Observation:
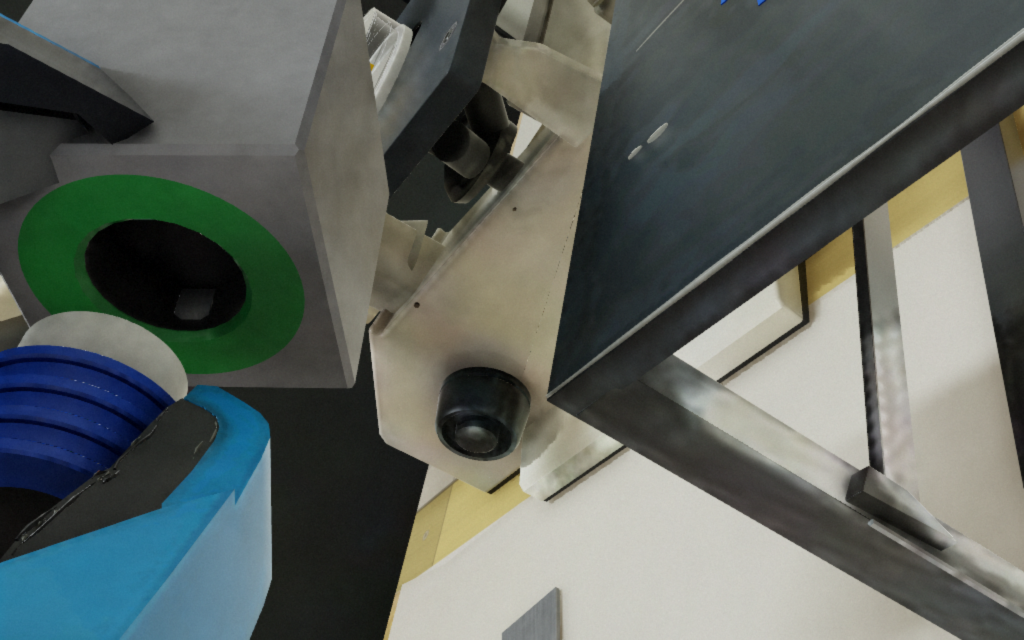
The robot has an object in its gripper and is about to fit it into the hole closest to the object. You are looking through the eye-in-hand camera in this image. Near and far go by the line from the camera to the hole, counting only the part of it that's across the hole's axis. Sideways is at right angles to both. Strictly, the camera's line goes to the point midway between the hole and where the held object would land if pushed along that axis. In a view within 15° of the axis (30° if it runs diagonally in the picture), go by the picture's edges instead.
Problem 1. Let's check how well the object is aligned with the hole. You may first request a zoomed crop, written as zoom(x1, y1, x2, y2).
zoom(0, 70, 490, 560)
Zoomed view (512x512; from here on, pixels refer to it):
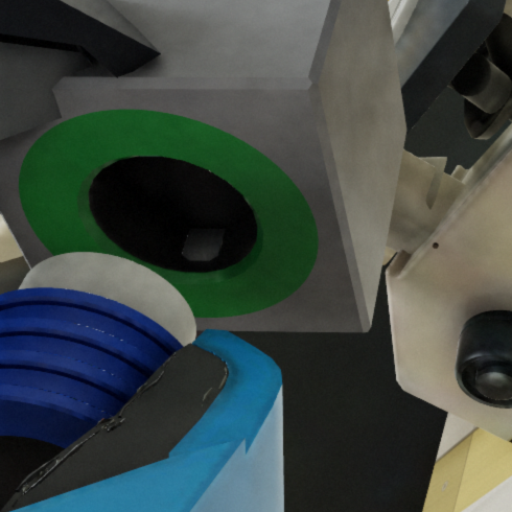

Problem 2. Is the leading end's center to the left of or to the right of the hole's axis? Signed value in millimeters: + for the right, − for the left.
-5

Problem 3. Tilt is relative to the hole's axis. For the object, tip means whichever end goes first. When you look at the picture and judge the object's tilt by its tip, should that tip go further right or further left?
The tip should go further left.

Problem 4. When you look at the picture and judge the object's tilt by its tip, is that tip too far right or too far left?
The tip is too far right.

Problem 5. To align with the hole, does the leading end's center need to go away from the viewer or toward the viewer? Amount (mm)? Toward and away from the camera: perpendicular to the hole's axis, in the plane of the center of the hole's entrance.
5 mm toward

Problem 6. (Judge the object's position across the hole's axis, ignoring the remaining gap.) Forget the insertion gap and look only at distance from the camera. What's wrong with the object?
Too far from the camera.

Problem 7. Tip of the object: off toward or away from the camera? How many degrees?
Away, 5°

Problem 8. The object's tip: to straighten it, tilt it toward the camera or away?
Toward, by 5°.
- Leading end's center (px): [110, 312]
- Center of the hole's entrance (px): [170, 222]
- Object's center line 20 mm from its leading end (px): [74, 393]
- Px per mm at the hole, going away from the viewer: 3.3
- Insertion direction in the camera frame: [0.03, -0.73, 0.68]
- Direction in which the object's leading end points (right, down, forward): [0.03, -0.67, 0.74]
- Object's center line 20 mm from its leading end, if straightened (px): [77, 400]
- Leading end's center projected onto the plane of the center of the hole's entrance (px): [141, 231]
